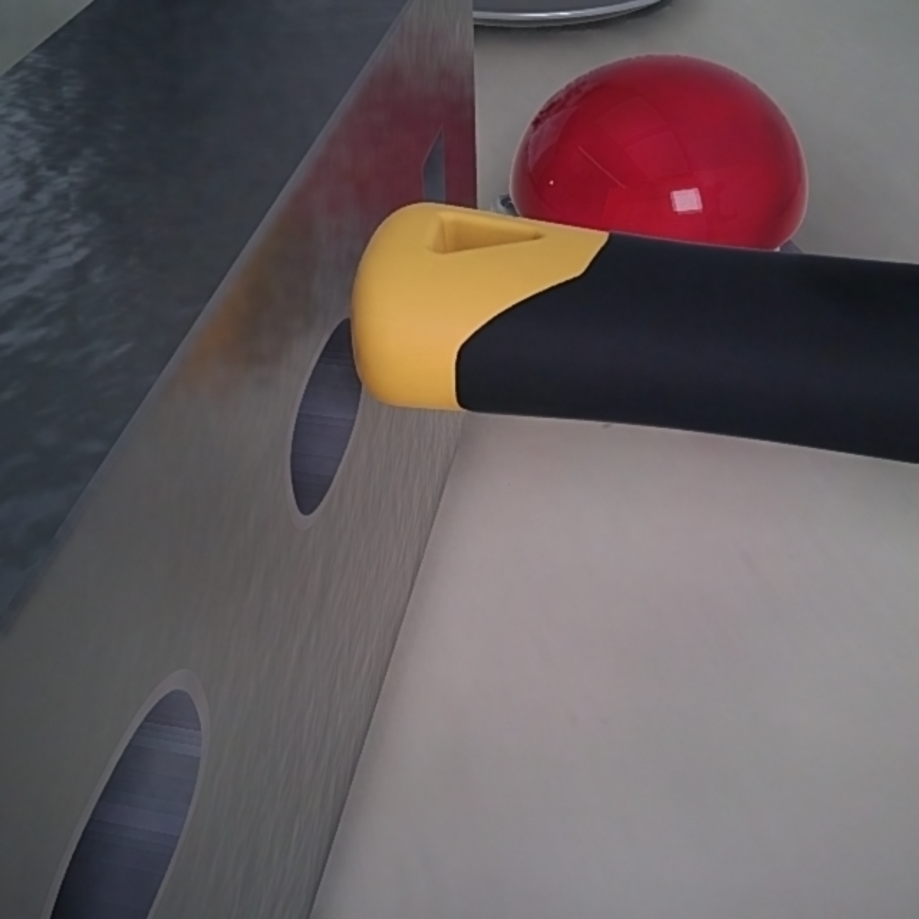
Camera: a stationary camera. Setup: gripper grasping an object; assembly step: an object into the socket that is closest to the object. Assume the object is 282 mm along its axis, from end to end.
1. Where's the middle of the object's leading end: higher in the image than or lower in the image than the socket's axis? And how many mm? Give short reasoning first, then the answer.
Leading end at (365, 297), socket at (330, 413)
Gap along the axis ≈ 6.8 mm
Pushed straight in, it lands at (323, 293)
Its miss has a component of 118.6 px up in the image
Scale that way ≈ 6.36 px/mm
Offset = 118.6 / 6.36 = 18.6 mm
=> higher, 18.6 mm

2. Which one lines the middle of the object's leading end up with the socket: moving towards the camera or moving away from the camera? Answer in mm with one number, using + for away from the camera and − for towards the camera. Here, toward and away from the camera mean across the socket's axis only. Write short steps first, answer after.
Leading end at (365, 297), socket at (330, 413)
Gap along the axis ≈ 6.8 mm
Pushed straight in, it lands at (323, 293)
Its miss has a component of 18.6 px towards the camera
Scale that way ≈ 1.96 px/mm
Offset = 18.6 / 1.96 = 9.5 mm
=> 9.5

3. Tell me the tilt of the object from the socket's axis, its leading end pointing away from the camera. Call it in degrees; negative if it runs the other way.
-1

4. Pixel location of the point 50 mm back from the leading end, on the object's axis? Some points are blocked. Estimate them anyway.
(701, 332)

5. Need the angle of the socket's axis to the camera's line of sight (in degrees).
73 degrees

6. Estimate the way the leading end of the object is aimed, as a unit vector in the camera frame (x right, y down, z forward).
[-0.98, -0.13, 0.16]
